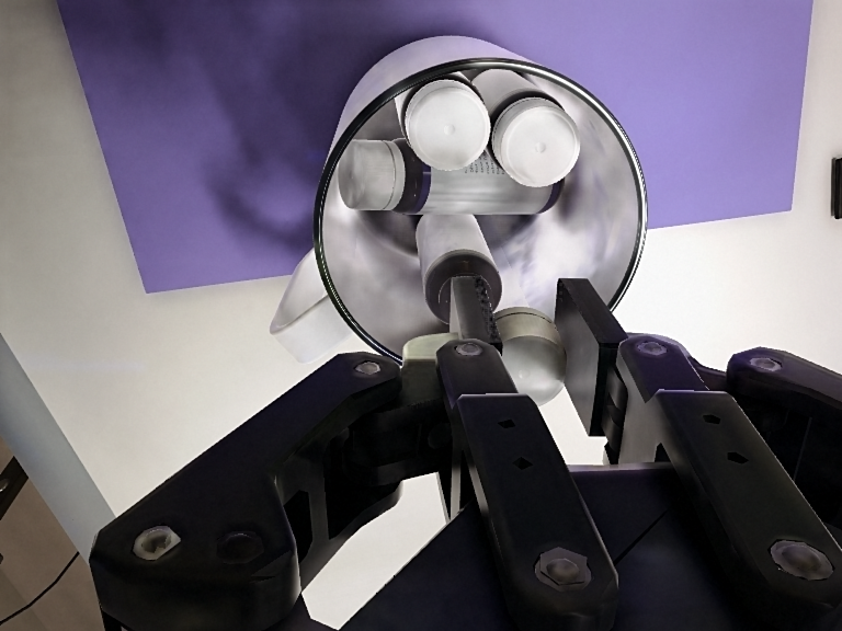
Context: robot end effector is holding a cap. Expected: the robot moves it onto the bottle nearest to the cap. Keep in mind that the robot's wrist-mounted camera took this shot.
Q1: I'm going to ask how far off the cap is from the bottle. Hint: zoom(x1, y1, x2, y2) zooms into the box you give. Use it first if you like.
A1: zoom(400, 190, 610, 400)
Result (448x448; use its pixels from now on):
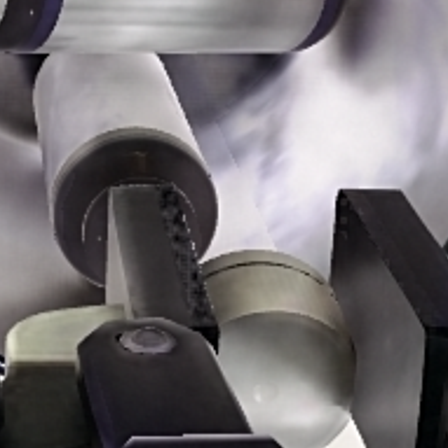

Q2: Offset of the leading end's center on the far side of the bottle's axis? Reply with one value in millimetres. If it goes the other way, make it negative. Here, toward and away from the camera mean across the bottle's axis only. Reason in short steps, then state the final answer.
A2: Leading end at (246, 329), bottle at (143, 242)
Gap along the axis ≈ 35.3 mm
Pushed straight on, it lands at (202, 214)
Its miss has a component of 8.3 px closer to the camera
Scale that way ≈ 6.62 px/mm
Offset = 8.3 / 6.62 = 1.3 mm
Answer: -1.3

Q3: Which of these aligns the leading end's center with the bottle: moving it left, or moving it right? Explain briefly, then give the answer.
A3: Leading end at (246, 329), bottle at (143, 242)
Gap along the axis ≈ 35.3 mm
Pushed straight on, it lands at (202, 214)
Its miss has a component of 64.8 px right
Scale that way ≈ 7.31 px/mm
Offset = 64.8 / 7.31 = 8.9 mm
Answer: Left
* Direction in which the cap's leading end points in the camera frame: [-0.04, -0.48, 0.87]
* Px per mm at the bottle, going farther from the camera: 6.6
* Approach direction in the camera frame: [-0.05, -0.41, 0.91]
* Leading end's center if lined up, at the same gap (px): (176, 362)
